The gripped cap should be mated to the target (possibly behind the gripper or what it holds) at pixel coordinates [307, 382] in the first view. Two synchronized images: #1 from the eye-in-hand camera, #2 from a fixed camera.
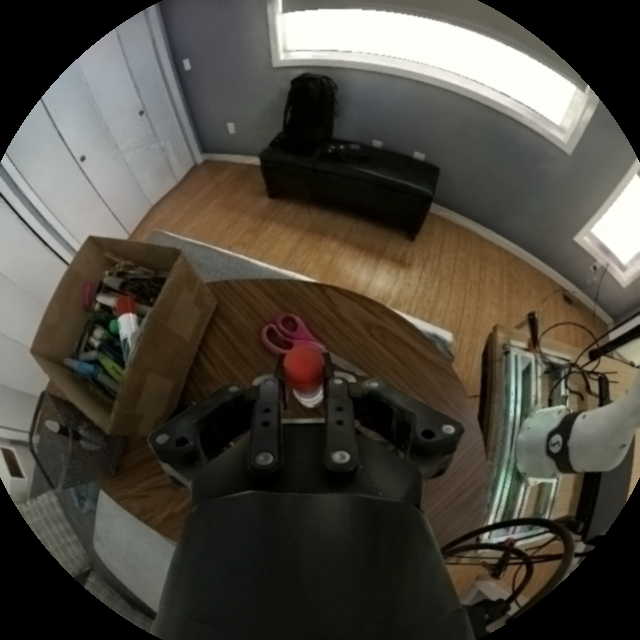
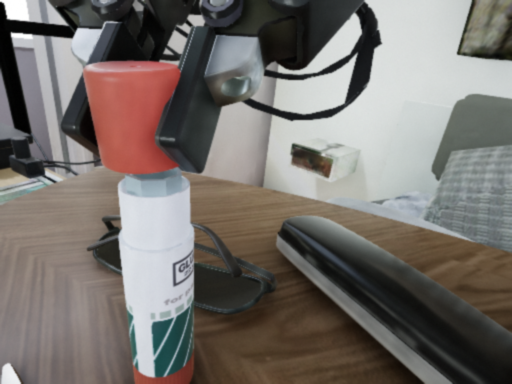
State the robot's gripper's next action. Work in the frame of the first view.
Swing the gripped cap's upper end 5.7° down in the image, pivoting on its lower end. Shift the gripped cap 4.5 mm down in the image. Then slide it straight on.
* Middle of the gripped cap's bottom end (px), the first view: (305, 375)
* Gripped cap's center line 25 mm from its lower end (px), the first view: (303, 363)
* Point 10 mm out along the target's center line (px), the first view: (306, 380)
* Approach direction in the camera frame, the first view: [-0.01, 0.40, 0.92]
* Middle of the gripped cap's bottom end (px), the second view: (147, 156)
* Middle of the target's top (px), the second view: (154, 170)
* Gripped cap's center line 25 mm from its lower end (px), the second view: (136, 71)
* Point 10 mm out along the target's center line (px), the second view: (152, 141)
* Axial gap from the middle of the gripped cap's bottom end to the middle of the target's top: 6.5 mm
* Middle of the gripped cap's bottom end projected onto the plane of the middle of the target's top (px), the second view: (149, 175)
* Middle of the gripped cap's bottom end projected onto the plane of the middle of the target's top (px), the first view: (305, 377)
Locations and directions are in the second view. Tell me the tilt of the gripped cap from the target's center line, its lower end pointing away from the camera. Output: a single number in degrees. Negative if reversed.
4.3
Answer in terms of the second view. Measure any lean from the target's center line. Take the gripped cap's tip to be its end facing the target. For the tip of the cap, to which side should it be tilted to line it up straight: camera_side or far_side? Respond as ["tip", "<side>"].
["tip", "camera_side"]
